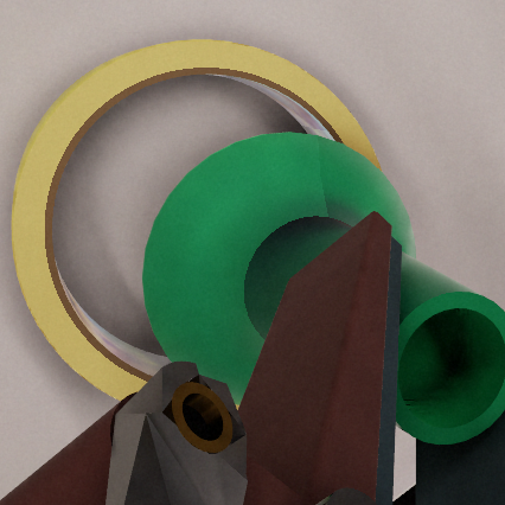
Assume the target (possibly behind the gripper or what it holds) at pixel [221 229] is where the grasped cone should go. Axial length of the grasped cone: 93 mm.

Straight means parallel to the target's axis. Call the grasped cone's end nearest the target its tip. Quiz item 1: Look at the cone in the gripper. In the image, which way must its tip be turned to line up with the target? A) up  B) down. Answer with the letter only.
B

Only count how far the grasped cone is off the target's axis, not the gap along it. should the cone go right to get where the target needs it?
no

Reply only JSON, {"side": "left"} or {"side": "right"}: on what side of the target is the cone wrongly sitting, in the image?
{"side": "right"}

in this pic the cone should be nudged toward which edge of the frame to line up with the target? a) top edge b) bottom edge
a

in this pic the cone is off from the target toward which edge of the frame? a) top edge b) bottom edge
b

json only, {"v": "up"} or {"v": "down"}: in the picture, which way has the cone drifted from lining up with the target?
{"v": "down"}
